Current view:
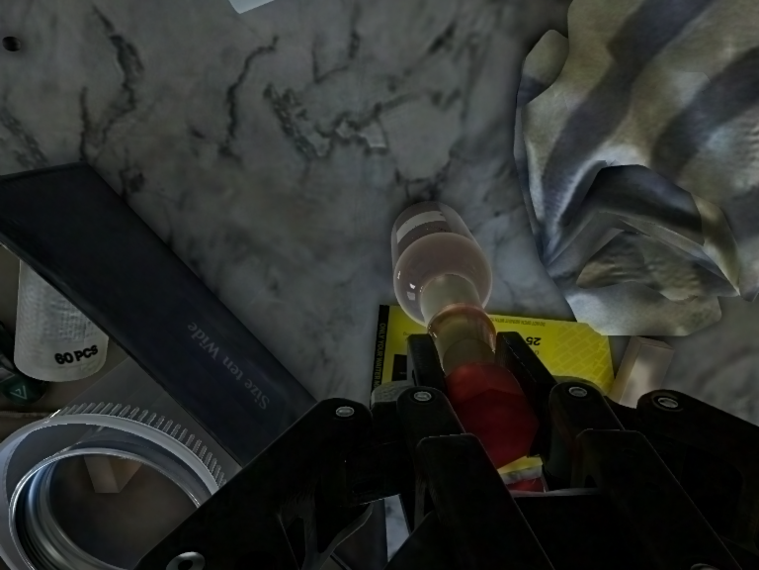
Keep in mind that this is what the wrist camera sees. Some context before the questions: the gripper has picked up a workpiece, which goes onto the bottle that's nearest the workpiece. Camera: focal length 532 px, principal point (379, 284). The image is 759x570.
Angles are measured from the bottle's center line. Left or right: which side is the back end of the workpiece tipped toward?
Right

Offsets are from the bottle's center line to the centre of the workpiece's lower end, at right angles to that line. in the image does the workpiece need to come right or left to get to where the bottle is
right

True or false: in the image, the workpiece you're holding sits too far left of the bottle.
True

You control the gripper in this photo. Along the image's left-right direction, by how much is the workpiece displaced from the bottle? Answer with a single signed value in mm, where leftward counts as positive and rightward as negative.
+0.6 mm

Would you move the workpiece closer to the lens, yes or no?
No

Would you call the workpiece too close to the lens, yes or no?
Yes

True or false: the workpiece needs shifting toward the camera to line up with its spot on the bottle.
False
